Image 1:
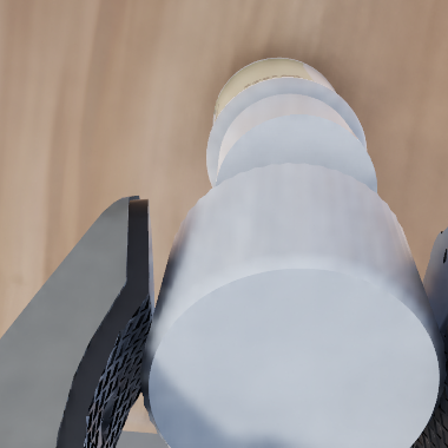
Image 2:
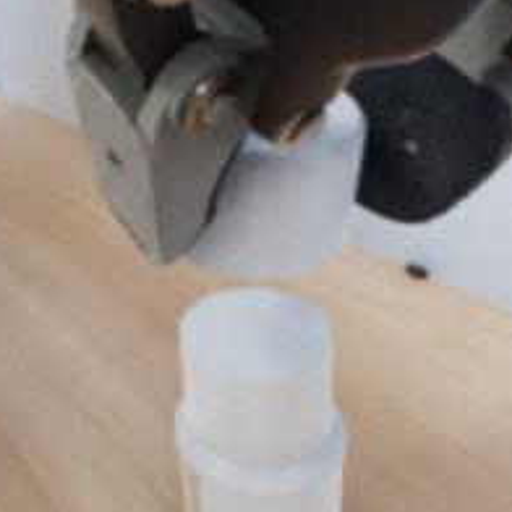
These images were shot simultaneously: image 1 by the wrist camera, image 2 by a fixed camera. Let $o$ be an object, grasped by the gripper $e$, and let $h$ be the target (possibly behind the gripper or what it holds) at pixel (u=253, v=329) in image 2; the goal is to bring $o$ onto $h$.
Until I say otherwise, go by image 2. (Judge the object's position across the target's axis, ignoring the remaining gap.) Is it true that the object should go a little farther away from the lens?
Yes
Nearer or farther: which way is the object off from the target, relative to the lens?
Nearer
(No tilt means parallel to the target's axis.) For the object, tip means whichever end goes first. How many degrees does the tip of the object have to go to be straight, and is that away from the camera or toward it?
8°, toward the camera
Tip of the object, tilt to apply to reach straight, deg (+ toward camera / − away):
8°
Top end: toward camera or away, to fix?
away
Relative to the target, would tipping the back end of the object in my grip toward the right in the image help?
No
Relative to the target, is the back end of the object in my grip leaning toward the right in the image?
Yes
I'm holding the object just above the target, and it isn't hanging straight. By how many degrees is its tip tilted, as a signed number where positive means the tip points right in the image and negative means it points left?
-5°
